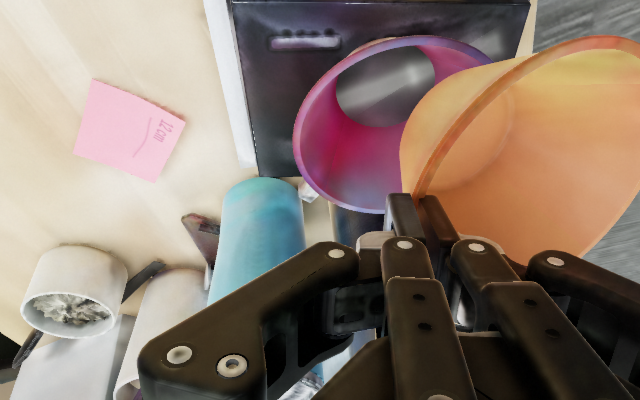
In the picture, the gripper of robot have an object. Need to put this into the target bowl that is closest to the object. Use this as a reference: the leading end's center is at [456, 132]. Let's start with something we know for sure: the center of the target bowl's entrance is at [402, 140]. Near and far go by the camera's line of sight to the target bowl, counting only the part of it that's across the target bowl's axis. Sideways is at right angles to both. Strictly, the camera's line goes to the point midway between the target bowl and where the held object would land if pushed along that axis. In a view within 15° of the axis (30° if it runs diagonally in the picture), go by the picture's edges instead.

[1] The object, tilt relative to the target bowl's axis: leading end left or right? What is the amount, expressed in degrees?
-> left, 20°
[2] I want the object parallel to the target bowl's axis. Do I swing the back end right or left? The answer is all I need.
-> left
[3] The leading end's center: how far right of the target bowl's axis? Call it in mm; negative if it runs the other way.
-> 26.5
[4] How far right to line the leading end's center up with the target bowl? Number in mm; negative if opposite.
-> -26.5
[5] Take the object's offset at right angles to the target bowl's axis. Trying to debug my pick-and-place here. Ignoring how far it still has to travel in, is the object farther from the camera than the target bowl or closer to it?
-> Closer
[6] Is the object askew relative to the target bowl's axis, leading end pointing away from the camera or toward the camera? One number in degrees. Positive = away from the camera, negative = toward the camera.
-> 2
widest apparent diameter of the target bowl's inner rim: 209 px
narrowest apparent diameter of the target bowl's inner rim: 156 px
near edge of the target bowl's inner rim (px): [365, 57]
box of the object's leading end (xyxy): [398, 67, 511, 188]
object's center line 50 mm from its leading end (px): [530, 185]
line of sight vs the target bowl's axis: 41°
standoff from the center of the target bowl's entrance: 25.8 mm
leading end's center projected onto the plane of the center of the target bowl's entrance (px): [442, 101]
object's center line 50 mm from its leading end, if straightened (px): [491, 208]
